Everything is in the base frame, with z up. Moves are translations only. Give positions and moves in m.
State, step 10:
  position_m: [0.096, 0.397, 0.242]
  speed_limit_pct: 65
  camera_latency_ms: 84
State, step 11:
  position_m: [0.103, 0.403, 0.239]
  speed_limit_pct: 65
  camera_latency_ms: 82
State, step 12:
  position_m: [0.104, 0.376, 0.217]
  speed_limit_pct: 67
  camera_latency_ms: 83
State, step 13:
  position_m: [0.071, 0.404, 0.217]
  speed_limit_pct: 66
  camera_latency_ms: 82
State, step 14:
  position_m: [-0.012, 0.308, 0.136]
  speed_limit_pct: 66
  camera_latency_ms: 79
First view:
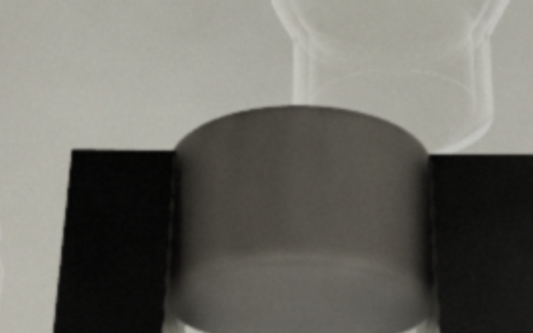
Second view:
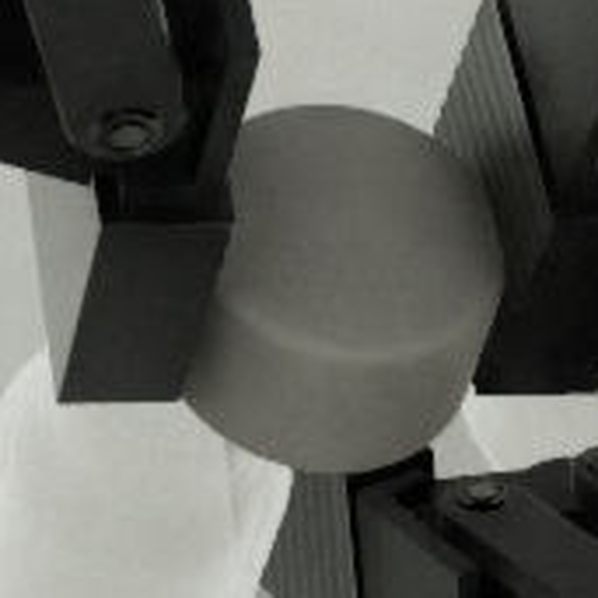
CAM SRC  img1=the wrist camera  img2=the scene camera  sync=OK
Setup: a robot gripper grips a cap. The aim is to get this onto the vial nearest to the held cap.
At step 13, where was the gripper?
[0.071, 0.404, 0.217]
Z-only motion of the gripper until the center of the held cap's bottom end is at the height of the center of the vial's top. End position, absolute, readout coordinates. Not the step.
[-0.012, 0.308, 0.131]
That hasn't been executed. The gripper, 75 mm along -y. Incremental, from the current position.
[0.000, -0.075, 0.000]
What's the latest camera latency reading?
79 ms
